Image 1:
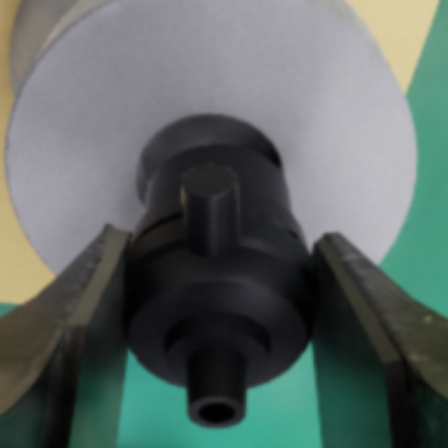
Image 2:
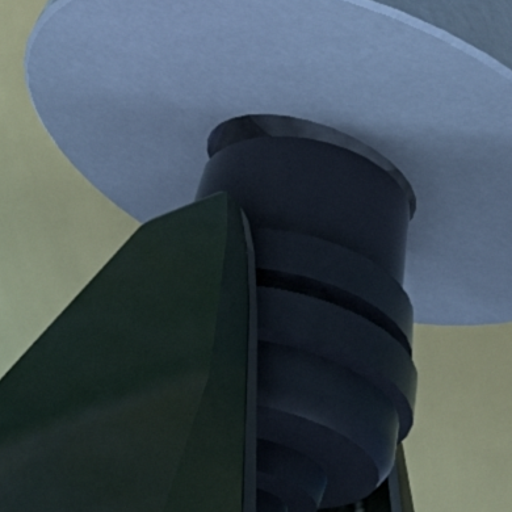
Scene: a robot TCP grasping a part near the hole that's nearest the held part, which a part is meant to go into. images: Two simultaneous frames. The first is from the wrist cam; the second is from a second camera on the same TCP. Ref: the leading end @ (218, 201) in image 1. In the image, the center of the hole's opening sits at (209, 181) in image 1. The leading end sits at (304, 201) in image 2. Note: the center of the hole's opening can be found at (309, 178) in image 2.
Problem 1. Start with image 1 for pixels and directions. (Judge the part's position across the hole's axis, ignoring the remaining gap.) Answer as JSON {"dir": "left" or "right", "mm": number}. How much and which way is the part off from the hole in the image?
{"dir": "right", "mm": 1.8}

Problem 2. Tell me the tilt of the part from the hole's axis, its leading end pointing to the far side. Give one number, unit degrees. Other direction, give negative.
-10

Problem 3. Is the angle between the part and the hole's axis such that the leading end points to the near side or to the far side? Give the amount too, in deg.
Near side, 10 degrees

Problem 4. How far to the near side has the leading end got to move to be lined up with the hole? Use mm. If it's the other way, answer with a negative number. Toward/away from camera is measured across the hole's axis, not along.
1.8
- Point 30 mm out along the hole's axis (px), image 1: (206, 267)
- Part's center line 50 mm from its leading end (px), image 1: (216, 411)
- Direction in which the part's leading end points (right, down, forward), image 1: [0.06, -0.50, 0.86]
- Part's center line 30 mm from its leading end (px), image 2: (262, 410)
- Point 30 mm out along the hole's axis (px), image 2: (237, 380)
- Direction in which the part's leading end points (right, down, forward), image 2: [0.17, -0.76, 0.63]
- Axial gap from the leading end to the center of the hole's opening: 4.8 mm
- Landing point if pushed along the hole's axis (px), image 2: (314, 171)
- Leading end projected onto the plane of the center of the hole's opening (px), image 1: (218, 189)
